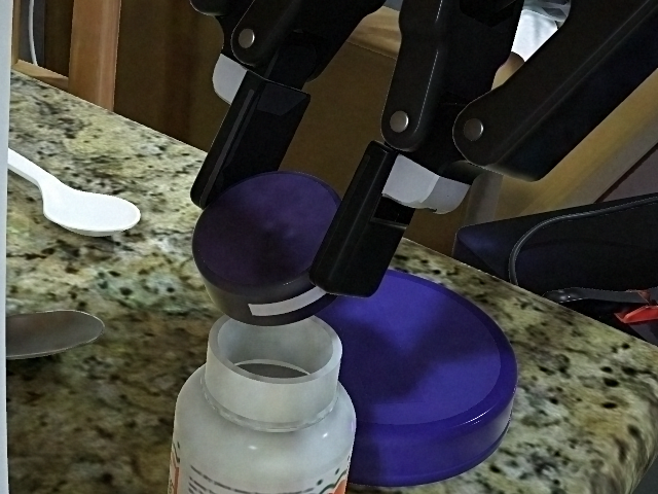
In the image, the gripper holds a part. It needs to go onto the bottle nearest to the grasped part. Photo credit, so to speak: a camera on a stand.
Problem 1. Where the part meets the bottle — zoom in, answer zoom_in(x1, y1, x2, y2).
zoom_in(60, 130, 400, 470)
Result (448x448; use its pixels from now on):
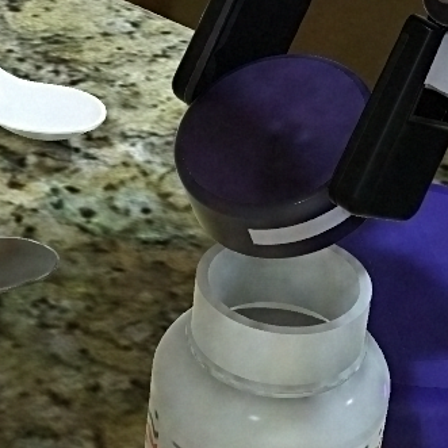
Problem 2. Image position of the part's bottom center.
(291, 176)
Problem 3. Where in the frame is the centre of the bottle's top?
(284, 279)
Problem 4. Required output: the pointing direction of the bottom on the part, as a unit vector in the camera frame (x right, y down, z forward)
[0.19, 0.63, 0.75]
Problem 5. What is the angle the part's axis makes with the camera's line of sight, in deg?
41°
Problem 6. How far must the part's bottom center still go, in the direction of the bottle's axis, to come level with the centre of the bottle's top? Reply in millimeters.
25.5 mm
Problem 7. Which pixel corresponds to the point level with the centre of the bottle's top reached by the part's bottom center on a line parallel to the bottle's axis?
(277, 283)
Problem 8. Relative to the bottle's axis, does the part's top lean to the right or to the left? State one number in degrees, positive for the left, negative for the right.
+17
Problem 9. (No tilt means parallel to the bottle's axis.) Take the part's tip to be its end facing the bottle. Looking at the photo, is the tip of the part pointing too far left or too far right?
It's pointing too far right.
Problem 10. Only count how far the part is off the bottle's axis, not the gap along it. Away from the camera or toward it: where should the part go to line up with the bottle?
Away from it
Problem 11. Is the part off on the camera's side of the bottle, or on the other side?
the camera's side
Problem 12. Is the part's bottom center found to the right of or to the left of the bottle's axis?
left
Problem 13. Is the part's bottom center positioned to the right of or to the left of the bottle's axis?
left
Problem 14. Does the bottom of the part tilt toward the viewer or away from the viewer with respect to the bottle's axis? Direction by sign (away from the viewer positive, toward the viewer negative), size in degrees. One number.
+20
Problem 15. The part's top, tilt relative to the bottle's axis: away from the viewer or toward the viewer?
toward
